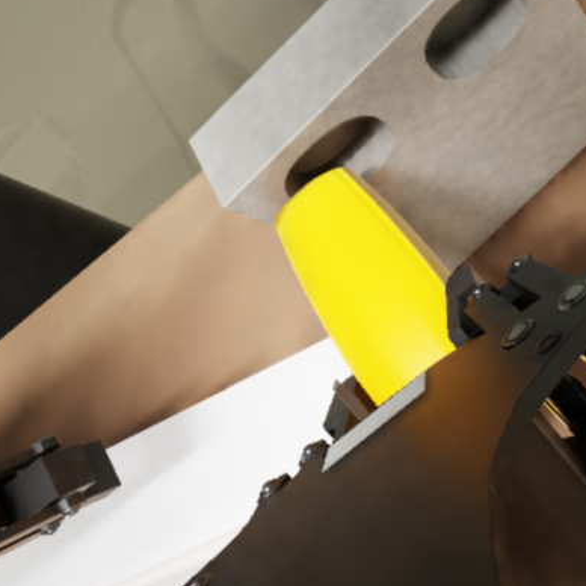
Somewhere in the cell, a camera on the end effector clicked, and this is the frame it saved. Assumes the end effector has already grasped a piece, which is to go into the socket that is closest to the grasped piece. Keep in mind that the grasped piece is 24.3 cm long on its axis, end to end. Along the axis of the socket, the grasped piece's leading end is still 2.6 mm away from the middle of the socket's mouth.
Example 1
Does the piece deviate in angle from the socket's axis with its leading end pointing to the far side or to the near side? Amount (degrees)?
13 deg to the near side

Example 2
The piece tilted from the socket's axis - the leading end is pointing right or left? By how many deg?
3 deg left
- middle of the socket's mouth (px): [341, 163]
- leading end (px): [310, 191]
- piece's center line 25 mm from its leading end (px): [362, 264]
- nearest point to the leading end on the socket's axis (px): [345, 169]
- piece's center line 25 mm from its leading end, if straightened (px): [352, 259]
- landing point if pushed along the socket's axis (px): [306, 185]
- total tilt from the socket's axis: 13 deg
